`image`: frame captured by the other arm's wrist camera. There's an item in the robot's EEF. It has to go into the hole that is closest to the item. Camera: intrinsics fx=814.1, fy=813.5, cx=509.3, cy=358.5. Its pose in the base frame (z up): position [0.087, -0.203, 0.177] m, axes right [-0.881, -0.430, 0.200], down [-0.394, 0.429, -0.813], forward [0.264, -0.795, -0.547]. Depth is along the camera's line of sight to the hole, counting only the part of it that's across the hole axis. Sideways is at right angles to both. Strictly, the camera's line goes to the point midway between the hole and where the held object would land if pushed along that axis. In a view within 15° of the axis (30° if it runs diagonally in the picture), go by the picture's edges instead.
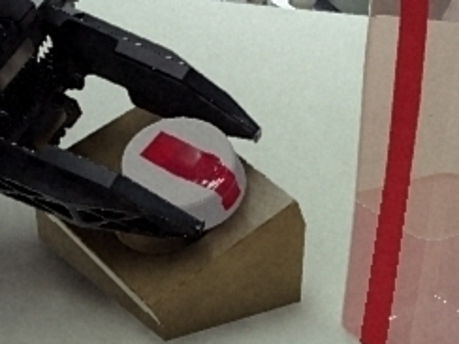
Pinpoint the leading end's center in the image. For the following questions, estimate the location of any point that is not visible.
(189, 184)
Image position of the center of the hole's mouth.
(169, 207)
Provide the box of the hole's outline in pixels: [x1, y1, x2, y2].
[112, 165, 226, 253]
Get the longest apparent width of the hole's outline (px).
118
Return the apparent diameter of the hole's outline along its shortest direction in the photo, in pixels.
82
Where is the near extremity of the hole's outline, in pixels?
(189, 245)
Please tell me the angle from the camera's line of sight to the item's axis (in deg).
36
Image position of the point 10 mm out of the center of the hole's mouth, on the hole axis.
(158, 188)
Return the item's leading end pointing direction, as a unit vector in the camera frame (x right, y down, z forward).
[-0.11, 0.36, 0.92]
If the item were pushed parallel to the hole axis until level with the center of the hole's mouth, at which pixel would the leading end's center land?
(193, 192)
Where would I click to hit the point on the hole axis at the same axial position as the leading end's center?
(164, 199)
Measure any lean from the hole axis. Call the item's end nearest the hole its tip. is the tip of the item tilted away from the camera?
yes
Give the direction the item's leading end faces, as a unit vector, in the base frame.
[0.20, -0.53, -0.82]
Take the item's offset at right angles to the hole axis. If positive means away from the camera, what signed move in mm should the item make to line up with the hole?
-2.1 mm
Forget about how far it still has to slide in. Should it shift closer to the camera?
Yes
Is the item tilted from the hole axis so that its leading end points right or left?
Left
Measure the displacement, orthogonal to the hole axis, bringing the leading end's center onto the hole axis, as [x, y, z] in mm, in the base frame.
[3.1, 8.6, -4.6]
